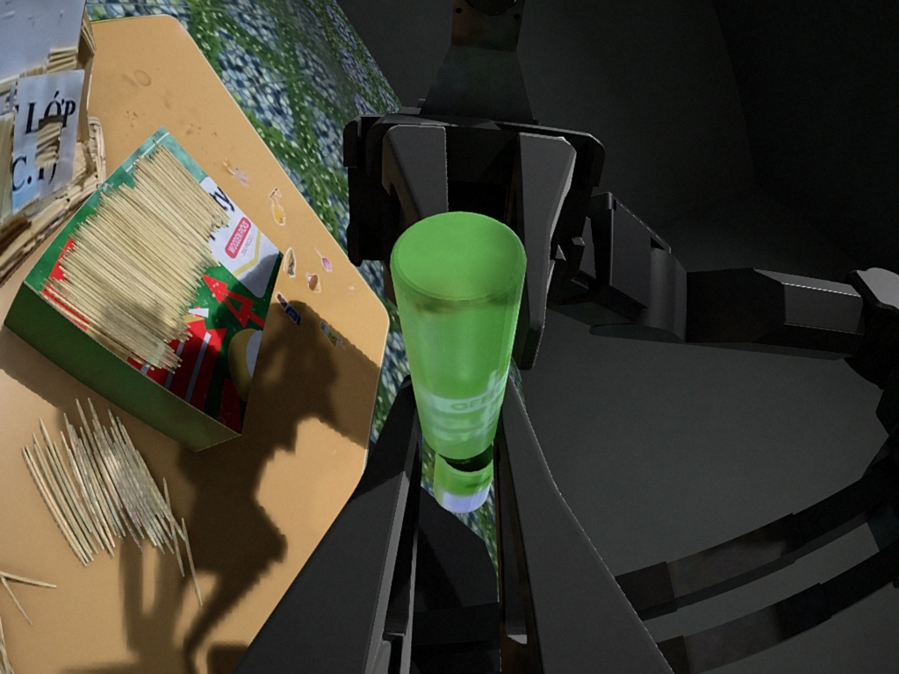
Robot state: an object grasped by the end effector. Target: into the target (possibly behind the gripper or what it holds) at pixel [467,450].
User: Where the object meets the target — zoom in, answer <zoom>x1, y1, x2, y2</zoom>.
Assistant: <zoom>310, 200, 690, 580</zoom>
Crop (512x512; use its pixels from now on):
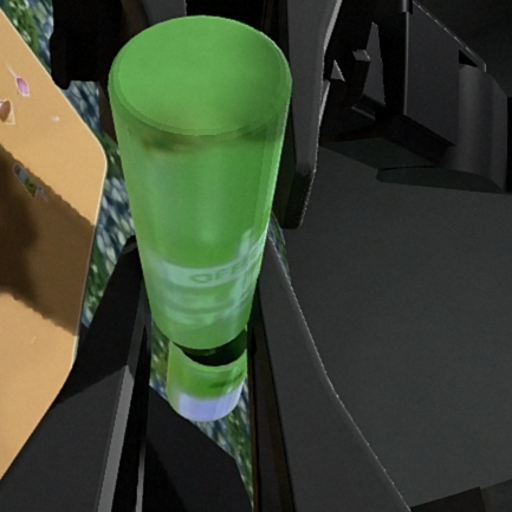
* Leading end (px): (201, 321)
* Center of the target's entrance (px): (212, 336)
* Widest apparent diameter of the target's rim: 71 px
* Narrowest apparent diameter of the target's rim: 57 px
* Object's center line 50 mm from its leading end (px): (200, 175)
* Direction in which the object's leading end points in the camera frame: [0.02, 0.57, 0.82]
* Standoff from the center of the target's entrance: 13 mm
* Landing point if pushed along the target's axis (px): (196, 356)
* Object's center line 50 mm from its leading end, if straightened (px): (231, 107)

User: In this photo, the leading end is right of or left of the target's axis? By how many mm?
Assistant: Left, 3 mm

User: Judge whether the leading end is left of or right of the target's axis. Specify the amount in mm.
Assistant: Left, 3 mm

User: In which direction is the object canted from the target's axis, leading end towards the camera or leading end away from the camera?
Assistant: Away

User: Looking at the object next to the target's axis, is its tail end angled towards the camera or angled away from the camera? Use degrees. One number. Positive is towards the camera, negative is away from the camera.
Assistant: 16

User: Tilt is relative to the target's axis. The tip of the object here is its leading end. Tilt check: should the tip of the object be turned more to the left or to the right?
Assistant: left

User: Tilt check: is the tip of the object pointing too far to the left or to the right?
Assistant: right

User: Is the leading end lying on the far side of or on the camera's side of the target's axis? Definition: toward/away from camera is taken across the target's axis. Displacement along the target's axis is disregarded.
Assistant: Camera's side

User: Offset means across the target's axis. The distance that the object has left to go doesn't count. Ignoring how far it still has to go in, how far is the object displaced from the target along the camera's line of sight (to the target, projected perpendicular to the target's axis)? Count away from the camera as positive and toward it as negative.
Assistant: -6 mm
